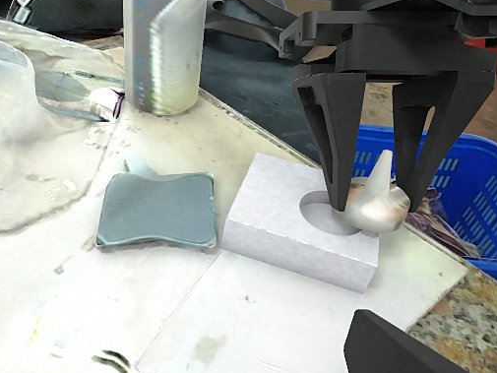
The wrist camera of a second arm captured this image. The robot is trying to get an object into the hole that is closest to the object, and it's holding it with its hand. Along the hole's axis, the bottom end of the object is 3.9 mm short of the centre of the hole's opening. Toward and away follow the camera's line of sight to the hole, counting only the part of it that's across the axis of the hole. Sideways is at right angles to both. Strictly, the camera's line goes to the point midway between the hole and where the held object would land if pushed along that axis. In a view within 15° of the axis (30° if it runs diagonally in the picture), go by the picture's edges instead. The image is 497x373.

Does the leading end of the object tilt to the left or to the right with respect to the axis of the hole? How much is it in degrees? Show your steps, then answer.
Leading end at (368, 213)
30 mm back along its center line: (382, 169)
If it were straight, that would be at (387, 172)
The difference has a component of 5.9 px to the left
At about 2.02 px/mm, that's 5.9 / 2.02 = 2.9 mm
Its tail end leans asin(2.9 / 30) = 6° that way, so its leading end points to the right
Final answer: 6° right

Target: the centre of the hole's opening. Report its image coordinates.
(332, 211)

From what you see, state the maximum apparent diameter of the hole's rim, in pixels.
70

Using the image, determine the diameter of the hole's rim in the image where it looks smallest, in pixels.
41

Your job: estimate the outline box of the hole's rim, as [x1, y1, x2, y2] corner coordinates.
[299, 190, 365, 235]

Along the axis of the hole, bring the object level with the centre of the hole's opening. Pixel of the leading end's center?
(366, 217)

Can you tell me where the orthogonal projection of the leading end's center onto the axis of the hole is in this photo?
(334, 207)
